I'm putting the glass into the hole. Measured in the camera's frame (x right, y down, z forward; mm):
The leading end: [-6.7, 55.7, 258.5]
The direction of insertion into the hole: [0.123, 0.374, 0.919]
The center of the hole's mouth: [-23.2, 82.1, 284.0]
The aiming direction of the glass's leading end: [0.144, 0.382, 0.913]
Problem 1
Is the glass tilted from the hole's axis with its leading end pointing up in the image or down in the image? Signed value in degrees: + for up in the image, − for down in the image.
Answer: -1

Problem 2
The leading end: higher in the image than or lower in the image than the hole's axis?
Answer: Higher

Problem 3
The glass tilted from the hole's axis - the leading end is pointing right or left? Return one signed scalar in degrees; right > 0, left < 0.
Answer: 1

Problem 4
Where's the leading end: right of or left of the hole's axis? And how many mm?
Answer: Right, 20.6 mm
